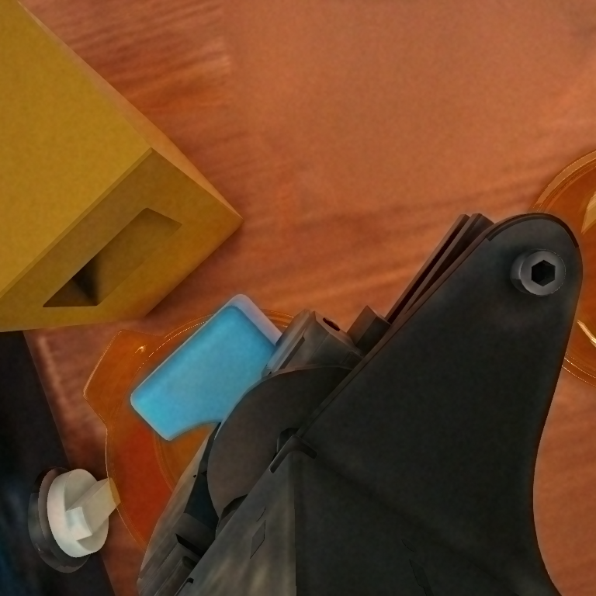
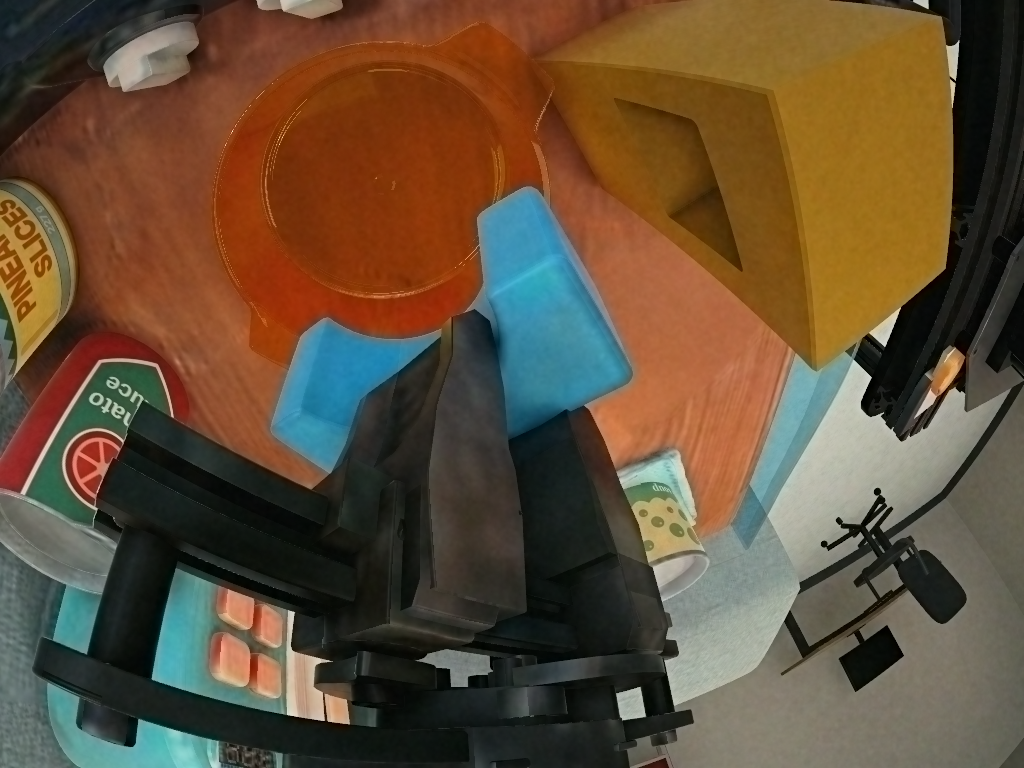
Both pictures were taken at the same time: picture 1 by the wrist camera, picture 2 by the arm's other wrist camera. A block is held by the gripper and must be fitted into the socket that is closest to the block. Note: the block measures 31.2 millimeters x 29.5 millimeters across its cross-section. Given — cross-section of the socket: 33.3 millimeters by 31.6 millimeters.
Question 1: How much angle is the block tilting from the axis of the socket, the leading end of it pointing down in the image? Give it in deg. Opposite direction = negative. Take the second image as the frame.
4
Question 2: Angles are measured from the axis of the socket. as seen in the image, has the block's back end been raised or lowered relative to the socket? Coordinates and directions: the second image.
it's been raised.
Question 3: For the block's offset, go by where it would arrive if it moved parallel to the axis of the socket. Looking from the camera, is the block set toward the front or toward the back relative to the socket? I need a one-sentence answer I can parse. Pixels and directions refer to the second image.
It is set toward the front.
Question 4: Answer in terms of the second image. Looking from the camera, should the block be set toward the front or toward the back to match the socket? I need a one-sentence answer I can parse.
It should be set toward the back.
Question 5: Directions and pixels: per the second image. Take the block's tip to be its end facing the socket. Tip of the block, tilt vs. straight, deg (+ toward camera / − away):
7°
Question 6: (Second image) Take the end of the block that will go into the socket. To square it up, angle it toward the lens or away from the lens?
Away from the lens
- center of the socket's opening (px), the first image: [118, 261]
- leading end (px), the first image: [188, 339]
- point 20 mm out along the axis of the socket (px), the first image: [171, 320]
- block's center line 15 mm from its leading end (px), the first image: [232, 385]
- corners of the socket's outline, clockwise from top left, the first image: [40, 307], [145, 206], [183, 224], [97, 306]
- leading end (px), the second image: [585, 276]
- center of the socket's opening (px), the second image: [678, 178]
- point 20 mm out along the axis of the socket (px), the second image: [597, 227]
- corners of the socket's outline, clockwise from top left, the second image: [612, 97], [695, 120], [743, 273], [667, 215]
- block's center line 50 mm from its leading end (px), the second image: [375, 392]
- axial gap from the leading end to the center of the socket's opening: 27.6 mm
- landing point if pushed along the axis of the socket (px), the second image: [706, 201]
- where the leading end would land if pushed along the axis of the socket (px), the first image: [110, 253]
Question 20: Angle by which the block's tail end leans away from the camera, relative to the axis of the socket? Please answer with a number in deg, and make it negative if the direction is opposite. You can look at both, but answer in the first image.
8
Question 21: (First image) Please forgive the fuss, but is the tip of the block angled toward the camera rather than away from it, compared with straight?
Yes
